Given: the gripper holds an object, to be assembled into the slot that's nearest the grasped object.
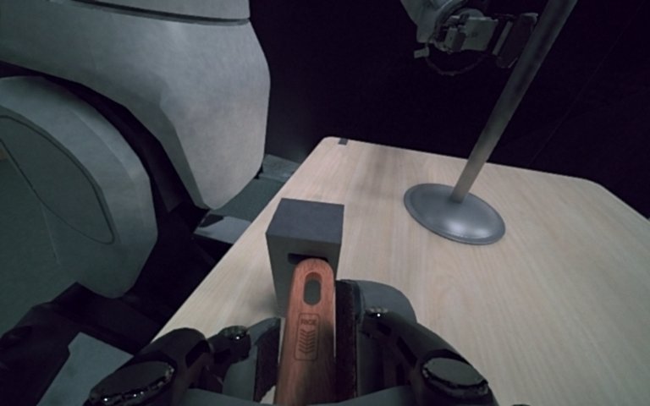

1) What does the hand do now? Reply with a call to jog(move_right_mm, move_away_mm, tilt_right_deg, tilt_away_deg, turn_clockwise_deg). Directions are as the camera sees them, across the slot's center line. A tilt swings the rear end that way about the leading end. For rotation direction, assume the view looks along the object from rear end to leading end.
jog(-4.5, 3.5, -5, -1, 0)
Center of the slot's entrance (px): (307, 260)
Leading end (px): (314, 261)
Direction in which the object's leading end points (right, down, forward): [0.02, -0.64, 0.77]
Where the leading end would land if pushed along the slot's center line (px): (314, 259)
